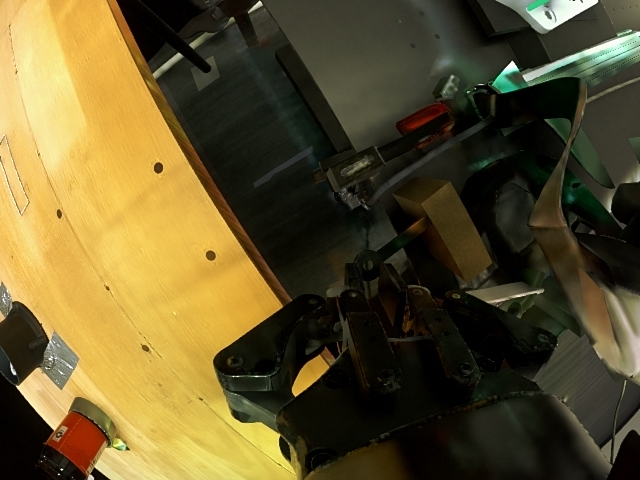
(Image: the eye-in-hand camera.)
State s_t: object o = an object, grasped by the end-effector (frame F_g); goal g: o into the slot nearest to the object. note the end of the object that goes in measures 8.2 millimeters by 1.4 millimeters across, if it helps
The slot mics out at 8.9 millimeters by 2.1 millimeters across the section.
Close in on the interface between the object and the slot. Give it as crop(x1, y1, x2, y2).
crop(360, 160, 460, 260)
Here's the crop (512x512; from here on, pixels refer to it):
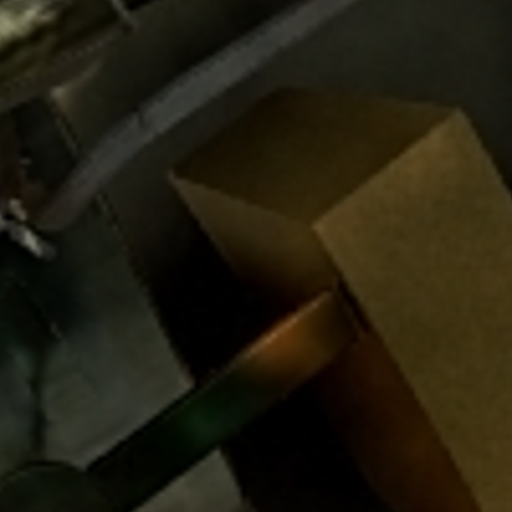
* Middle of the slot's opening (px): [351, 303]
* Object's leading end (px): [346, 311]
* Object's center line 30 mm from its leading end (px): [148, 464]
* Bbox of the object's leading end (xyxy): [328, 284, 363, 337]
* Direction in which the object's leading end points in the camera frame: [0.79, -0.60, -0.14]
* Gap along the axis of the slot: 1.9 mm
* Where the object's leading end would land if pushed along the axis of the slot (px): [358, 302]
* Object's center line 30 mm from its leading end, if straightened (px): [147, 463]

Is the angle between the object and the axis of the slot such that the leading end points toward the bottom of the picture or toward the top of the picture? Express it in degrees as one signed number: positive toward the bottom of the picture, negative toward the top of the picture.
0

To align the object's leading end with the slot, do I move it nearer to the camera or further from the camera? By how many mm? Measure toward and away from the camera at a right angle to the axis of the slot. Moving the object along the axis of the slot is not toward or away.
Hard to tell from this view: somewhere between 3.0 mm nearer and 10.0 mm further. A closer look or another angle would help.

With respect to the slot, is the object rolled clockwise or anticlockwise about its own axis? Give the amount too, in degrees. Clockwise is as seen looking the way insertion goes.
Hard to tell from this view: somewhere between 10° clockwise and 25° anticlockwise. A closer look or another angle would help.
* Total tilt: 1°
